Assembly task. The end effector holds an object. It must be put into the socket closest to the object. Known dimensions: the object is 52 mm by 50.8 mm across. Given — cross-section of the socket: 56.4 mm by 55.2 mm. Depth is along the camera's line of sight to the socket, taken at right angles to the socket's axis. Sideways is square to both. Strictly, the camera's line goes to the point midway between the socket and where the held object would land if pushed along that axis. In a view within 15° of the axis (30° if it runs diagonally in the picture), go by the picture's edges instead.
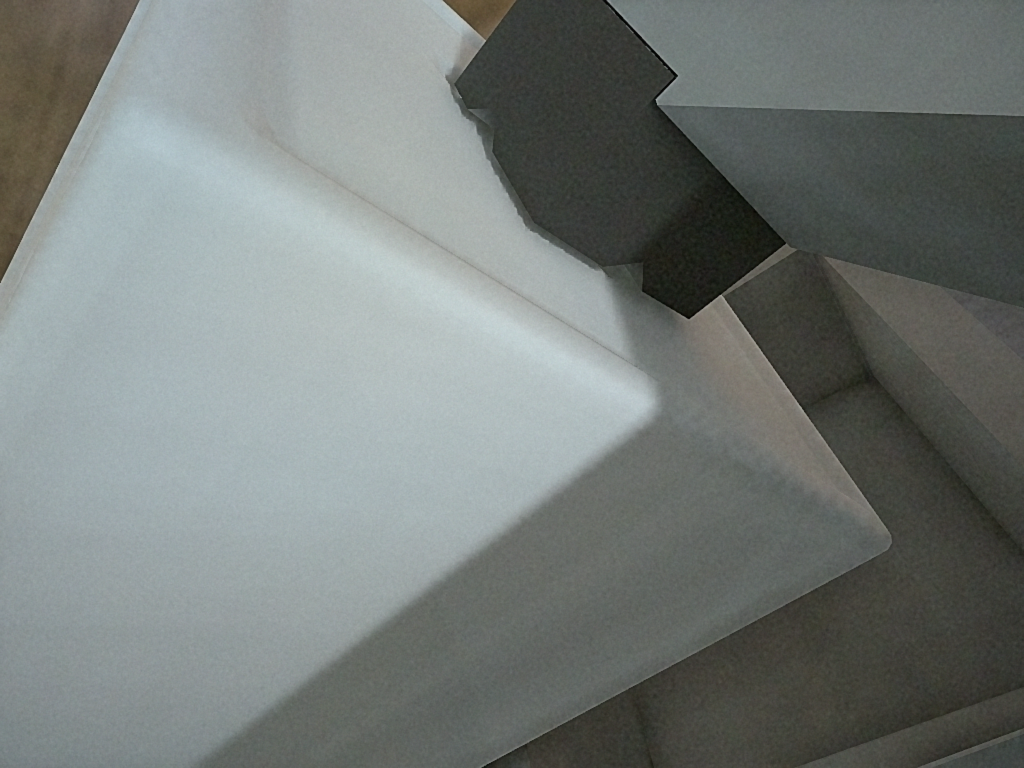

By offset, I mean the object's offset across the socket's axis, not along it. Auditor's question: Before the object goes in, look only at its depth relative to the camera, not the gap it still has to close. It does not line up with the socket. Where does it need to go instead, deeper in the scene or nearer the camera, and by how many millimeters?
Nearer the camera, 9.2 mm
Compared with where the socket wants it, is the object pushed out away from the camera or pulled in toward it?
Pushed out
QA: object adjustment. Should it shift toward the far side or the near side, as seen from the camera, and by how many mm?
Near side, 9.2 mm
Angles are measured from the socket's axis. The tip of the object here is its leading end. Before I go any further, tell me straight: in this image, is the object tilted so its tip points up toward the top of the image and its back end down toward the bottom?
Yes
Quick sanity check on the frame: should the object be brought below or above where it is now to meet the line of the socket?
Above
